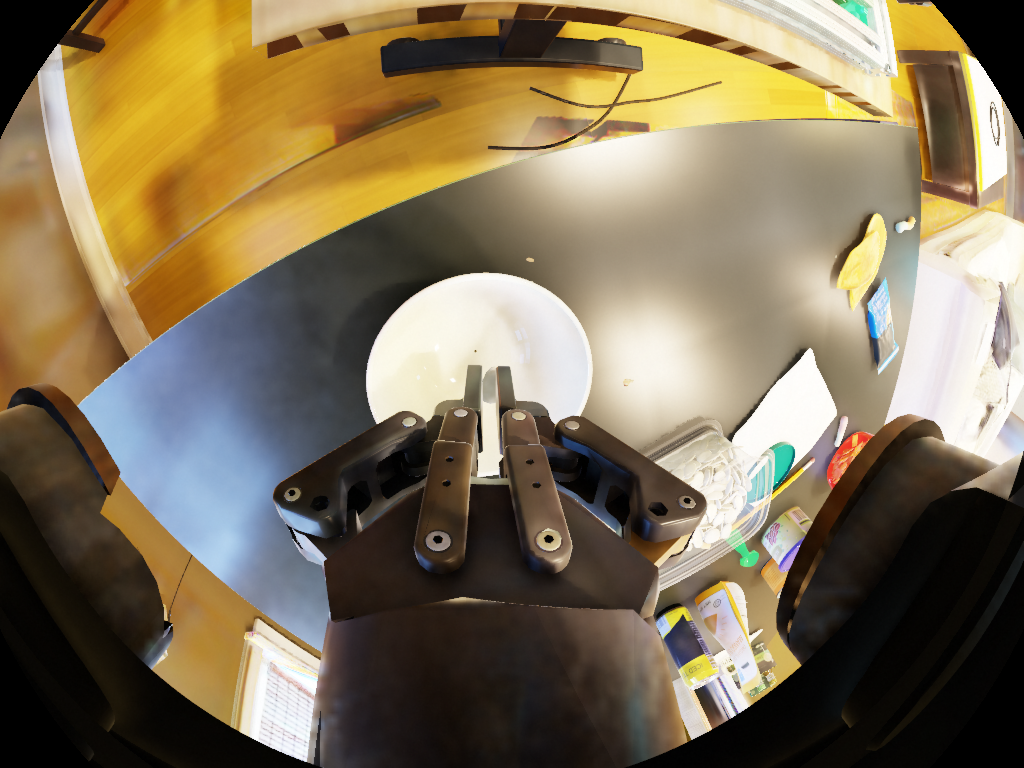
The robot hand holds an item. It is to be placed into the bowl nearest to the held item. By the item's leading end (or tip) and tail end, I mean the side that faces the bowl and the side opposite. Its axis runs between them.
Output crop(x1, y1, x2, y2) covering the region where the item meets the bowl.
crop(240, 150, 690, 600)
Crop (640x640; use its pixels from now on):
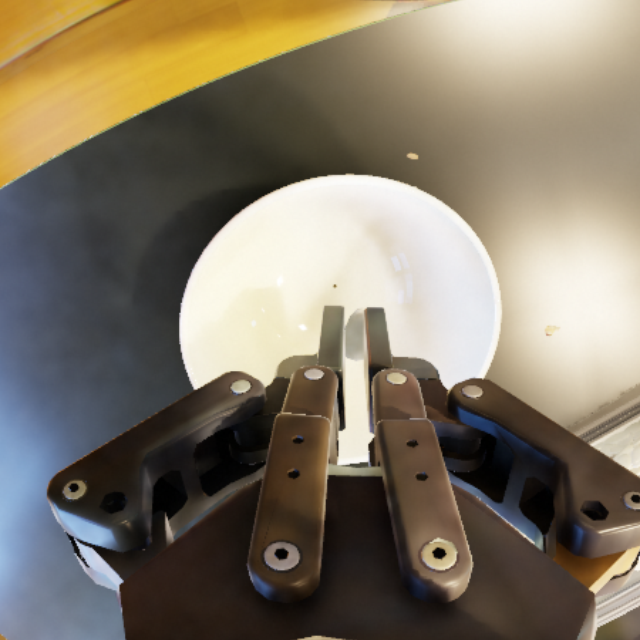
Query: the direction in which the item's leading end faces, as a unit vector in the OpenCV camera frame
[-0.13, -0.54, 0.83]
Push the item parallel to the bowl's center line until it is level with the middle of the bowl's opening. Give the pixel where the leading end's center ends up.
[355, 321]
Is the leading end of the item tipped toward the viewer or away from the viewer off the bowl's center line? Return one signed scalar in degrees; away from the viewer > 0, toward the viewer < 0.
-3
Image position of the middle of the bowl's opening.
[345, 340]
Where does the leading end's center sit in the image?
[359, 332]
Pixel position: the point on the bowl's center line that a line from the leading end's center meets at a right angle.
[349, 352]
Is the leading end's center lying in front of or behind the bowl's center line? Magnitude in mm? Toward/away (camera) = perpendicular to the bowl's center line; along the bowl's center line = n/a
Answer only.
6 mm in front
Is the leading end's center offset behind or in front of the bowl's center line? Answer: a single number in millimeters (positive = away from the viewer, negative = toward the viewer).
-6
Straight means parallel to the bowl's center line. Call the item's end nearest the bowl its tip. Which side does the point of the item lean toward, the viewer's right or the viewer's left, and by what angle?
The viewer's right, 5°
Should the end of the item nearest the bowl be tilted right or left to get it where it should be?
left
